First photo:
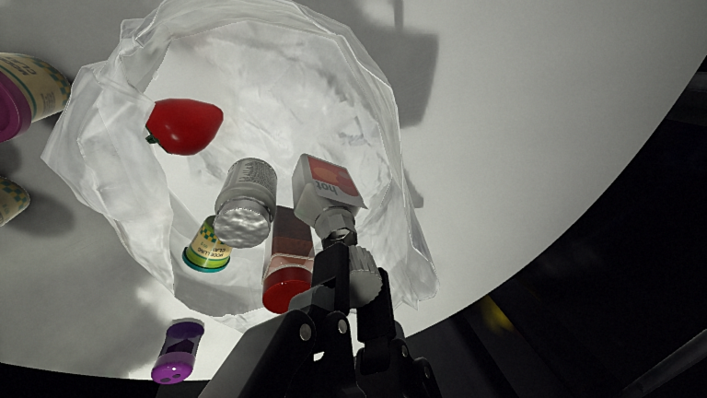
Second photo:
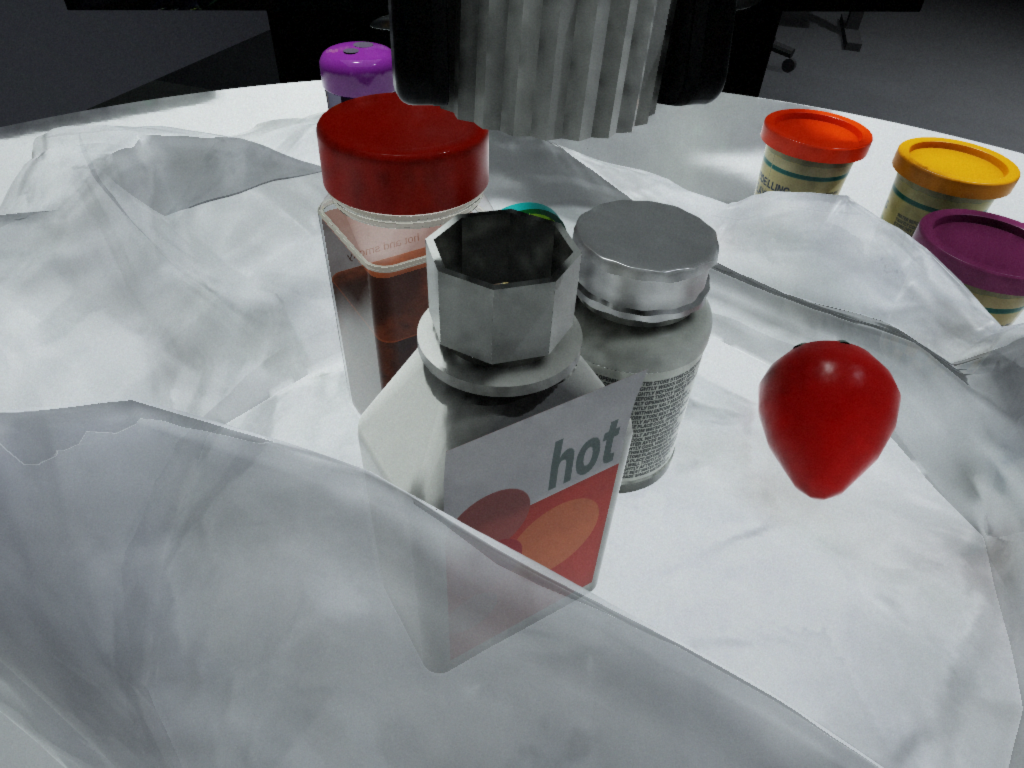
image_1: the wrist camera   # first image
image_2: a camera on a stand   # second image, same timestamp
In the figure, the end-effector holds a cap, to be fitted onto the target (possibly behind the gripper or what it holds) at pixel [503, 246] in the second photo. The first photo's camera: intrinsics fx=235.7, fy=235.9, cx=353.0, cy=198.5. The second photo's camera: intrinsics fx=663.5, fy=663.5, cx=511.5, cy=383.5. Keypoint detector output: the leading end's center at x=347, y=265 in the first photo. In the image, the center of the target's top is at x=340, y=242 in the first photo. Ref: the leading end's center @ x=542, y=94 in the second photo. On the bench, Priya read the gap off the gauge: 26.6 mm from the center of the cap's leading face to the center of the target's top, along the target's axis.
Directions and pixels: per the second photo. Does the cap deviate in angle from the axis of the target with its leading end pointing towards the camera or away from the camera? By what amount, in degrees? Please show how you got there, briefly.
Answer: If it were straight, the cap would be seen about 71° from end-on
It's seen about 71° from end-on
Its rear end leans 71 - 71 = 0°
Final answer: 0 degrees
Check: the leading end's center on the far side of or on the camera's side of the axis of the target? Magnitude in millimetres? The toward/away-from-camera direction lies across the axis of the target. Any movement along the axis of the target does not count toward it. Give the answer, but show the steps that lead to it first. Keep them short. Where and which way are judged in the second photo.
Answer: The second photo: leading end at x=542, y=94, target at x=503, y=246
The first photo: leading end at x=347, y=265, target at x=340, y=242
Let g be the gap along the axis, d the offset away from the second photo's camera, and s the offset to the right in the second photo
s ≈ 5.0 mm
In the second photo it looks 22.0 mm out along the axis: 0.86 g + 0.51 d - 0.01 s = 22.0
In the first photo it looks -0.1 mm across the axis (right is positive): -0.94 d - 0.33 s = -0.1
Solving: g = 26.6 mm, d = -1.6 mm
Final answer: 1.6 mm to the camera's side
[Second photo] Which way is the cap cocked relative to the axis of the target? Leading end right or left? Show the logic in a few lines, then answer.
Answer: Leading end at x=542, y=94
10 mm back along its center line: x=550, y=19
If it were straight, that would be at x=548, y=19
The difference has a component of 2.2 px right
At about 7.32 px/mm, that's 2.2 / 7.32 = 0.3 mm
Its rear end leans asin(0.3 / 10) = 2° that way, so its leading end points left
Final answer: Left
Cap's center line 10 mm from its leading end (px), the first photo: x=350, y=278
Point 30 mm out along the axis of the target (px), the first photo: x=350, y=275
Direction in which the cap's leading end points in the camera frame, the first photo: [-0.24, -0.50, 0.83]
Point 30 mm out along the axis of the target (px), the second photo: x=510, y=64
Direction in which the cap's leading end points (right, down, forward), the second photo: [-0.07, 0.73, 0.68]
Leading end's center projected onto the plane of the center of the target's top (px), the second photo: x=531, y=252
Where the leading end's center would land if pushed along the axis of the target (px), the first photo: x=338, y=237
